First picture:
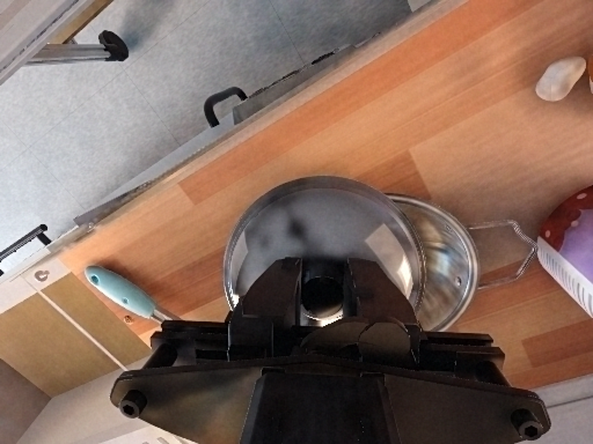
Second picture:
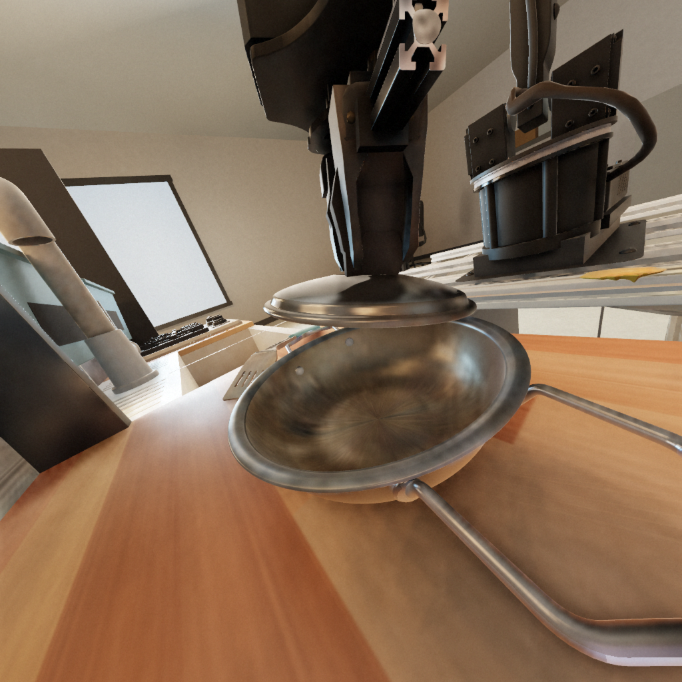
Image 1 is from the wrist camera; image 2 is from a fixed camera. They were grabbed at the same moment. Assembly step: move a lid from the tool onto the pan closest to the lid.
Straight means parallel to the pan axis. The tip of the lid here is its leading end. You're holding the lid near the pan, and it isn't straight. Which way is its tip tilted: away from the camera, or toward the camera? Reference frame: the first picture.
away

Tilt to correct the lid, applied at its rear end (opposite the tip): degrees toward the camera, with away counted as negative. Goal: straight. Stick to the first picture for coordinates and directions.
-16°

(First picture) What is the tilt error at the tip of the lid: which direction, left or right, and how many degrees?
Left, 3°

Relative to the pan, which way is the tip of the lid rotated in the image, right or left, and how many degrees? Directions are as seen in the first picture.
Left, 3 degrees

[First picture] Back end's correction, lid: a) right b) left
b

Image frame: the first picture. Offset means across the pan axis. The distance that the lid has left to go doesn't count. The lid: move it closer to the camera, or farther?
Farther

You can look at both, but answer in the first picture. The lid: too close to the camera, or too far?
Too close

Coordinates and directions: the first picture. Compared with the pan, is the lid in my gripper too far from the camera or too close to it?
It's too close to the camera.

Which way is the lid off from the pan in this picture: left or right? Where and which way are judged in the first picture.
left

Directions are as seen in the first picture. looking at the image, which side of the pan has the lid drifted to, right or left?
left

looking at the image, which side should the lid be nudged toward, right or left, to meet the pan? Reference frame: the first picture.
right
